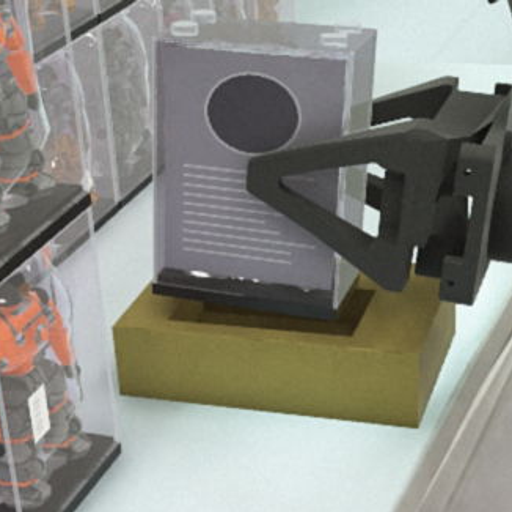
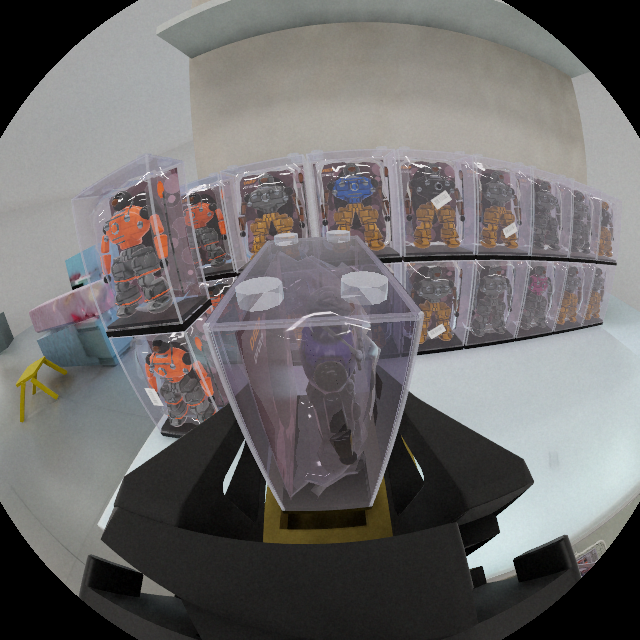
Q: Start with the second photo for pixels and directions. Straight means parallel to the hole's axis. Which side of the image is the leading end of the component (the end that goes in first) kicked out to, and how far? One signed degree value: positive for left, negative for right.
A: 3°
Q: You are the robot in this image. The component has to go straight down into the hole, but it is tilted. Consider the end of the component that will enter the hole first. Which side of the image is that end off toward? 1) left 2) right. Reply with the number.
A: 1
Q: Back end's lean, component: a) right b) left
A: a
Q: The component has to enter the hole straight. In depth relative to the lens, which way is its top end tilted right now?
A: Toward the lens
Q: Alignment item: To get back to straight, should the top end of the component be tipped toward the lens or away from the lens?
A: The top end should be tipped 5° away from the lens.
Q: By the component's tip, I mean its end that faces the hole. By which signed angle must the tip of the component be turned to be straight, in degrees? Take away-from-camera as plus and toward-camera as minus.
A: -5°
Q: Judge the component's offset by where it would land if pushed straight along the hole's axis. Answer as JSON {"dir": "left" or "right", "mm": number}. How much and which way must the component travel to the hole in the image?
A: {"dir": "left", "mm": 3.1}
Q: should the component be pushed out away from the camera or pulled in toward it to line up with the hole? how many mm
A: pulled in toward the camera, 7.3 mm
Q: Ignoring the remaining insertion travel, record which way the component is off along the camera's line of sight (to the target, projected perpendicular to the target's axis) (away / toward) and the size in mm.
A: Away, 7.3 mm
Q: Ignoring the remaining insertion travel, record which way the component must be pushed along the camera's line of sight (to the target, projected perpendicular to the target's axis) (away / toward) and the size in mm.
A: Toward, 7.3 mm
